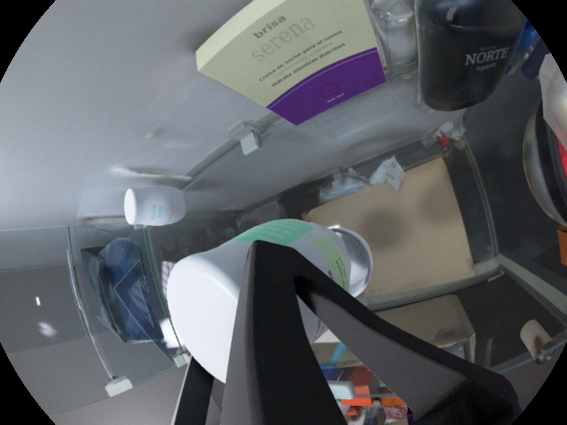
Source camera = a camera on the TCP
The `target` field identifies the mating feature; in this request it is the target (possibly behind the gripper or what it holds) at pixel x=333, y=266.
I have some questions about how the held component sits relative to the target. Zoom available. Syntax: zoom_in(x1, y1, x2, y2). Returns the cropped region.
zoom_in(160, 150, 410, 400)
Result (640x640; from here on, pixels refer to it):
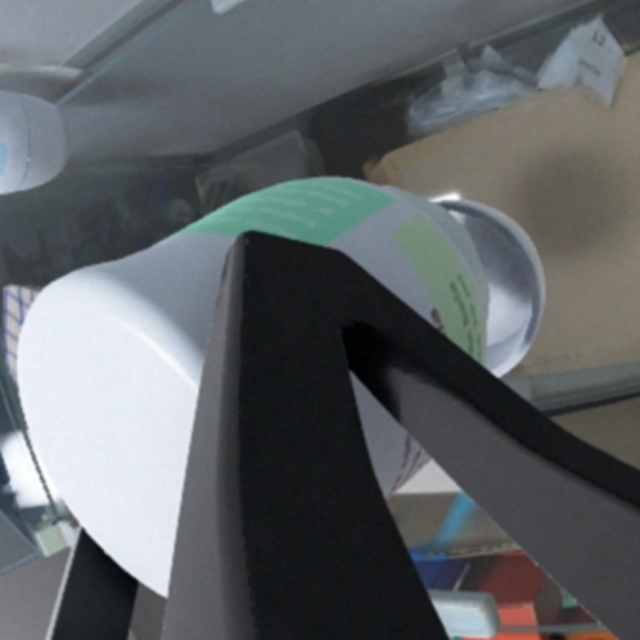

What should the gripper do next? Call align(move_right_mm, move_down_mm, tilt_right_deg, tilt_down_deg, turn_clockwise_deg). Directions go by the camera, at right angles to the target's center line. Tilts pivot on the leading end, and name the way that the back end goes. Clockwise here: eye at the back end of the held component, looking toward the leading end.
align(2.7, 10.6, -2, -3, 0)

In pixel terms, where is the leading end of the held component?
x=384, y=291

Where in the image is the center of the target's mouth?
x=444, y=298

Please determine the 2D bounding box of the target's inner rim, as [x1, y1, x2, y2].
[364, 211, 531, 379]

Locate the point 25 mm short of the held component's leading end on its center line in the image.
x=328, y=333

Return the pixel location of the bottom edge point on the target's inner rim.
x=439, y=379

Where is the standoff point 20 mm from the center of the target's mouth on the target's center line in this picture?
x=417, y=321

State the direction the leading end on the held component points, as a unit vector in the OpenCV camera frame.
[0.49, -0.09, 0.86]

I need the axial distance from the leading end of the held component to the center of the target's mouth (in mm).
33.5 mm

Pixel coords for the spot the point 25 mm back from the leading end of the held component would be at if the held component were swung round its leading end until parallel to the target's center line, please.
x=324, y=325

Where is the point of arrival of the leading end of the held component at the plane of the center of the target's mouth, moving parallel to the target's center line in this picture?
x=436, y=259
